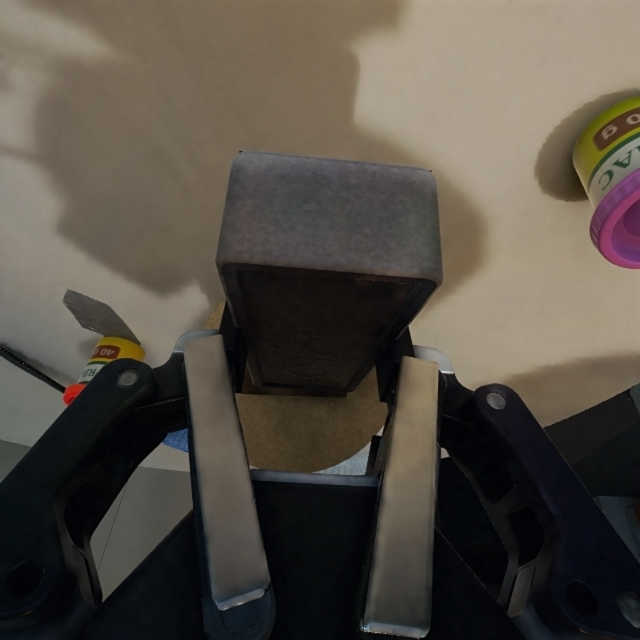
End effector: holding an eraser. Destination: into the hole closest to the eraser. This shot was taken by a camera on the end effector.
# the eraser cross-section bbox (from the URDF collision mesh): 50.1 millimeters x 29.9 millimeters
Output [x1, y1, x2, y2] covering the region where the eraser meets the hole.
[130, 130, 500, 500]
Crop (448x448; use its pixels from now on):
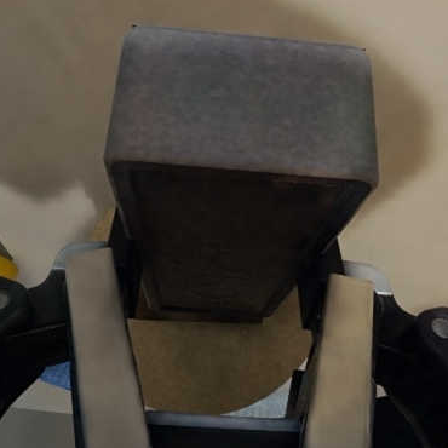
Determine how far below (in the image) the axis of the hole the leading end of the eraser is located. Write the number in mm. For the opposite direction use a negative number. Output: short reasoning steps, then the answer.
Leading end at (212, 280), hole at (199, 280)
Gap along the axis ≈ 5.4 mm
Pushed straight in, it lands at (214, 282)
Its miss has a component of 2.7 px toward the bottom of the picture
Scale that way ≈ 2.3 px/mm
Offset = 2.7 / 2.3 = 1.2 mm
Final answer: 1.2
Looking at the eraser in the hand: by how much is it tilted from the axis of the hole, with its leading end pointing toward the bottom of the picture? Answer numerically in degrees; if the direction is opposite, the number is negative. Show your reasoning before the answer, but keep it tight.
Leading end at (212, 280)
50 mm back along its center line: (220, 238)
If it were straight, that would be at (192, 248)
The difference has a component of 10.0 px toward the top of the picture
At about 2.99 px/mm, that's 10.0 / 2.99 = 3.3 mm
Its back end leans asin(3.3 / 50) = 4° that way, so its leading end points toward the bottom of the picture
Final answer: 4
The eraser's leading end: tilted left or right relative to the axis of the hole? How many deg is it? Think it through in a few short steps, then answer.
Leading end at (212, 280)
50 mm back along its center line: (220, 238)
If it were straight, that would be at (192, 248)
The difference has a component of 27.5 px right
At about 3.08 px/mm, that's 27.5 / 3.08 = 8.9 mm
Its back end leans asin(8.9 / 50) = 10° that way, so its leading end points left
Final answer: Left, 10 degrees
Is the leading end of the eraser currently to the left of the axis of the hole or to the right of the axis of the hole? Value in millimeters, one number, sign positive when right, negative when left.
6.6
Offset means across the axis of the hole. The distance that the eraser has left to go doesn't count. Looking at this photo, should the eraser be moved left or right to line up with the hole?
It should be moved left.
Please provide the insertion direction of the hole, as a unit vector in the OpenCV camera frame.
[0.09, 0.30, 0.95]
